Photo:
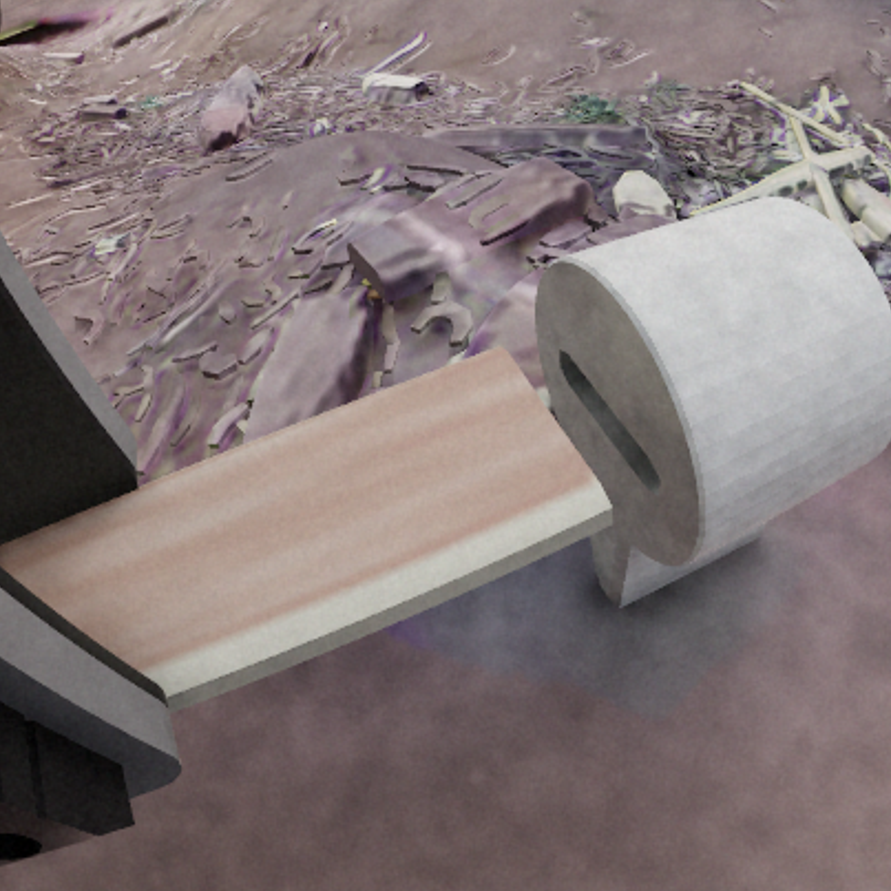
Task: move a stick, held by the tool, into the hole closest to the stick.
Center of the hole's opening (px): [605, 418]
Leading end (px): [550, 427]
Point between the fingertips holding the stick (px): [36, 593]
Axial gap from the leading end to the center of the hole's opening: 12.1 mm
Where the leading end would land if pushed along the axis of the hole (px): [652, 385]

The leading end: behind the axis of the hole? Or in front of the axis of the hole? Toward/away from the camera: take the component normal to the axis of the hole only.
In front

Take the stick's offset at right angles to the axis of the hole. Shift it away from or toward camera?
Away

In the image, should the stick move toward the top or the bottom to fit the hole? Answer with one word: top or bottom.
bottom

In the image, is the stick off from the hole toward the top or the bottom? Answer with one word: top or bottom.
top
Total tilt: 1°
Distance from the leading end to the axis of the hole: 17.7 mm
